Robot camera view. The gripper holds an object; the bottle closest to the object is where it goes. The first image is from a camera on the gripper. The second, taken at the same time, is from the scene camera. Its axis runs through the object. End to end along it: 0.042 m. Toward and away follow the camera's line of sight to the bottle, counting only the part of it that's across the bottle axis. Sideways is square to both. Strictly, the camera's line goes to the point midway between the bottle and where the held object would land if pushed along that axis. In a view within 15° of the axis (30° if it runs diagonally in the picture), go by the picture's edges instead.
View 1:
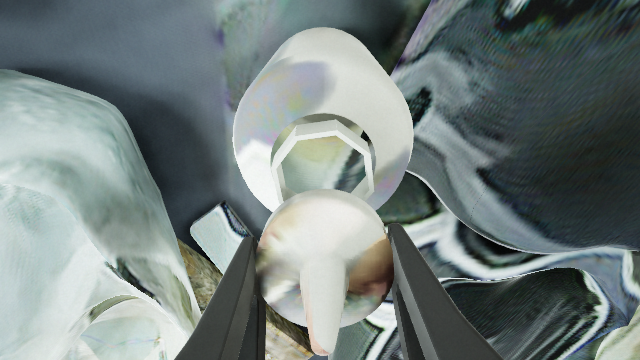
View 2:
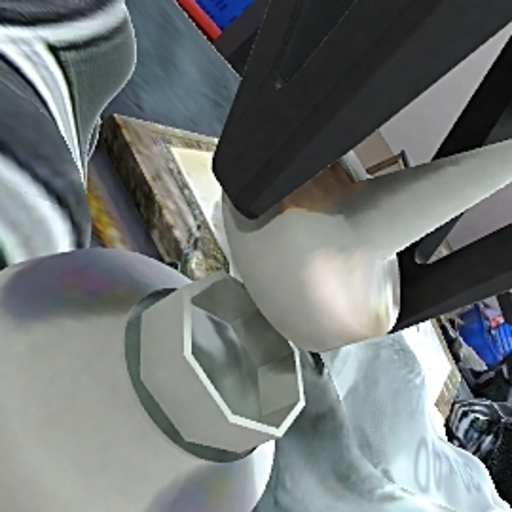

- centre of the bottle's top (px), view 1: [323, 179]
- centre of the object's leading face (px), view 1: [324, 247]
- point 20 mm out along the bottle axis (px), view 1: [324, 214]
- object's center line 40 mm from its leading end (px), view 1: [323, 343]
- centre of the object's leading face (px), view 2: [294, 256]
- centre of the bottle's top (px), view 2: [251, 352]
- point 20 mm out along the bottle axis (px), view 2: [345, 304]
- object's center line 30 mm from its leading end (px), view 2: [448, 187]
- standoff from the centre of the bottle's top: 10.2 mm
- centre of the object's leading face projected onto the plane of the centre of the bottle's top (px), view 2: [253, 280]
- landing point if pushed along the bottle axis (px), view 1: [324, 228]
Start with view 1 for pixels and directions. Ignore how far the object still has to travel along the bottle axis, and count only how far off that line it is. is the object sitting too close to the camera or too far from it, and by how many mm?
too far from the camera, 17.1 mm
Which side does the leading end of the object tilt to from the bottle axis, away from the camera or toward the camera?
away
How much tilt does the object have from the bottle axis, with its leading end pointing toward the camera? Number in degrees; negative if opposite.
-8
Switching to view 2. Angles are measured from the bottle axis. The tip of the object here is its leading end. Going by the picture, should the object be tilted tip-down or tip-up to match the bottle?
tip-down
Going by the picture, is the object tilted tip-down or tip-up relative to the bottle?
tip-up
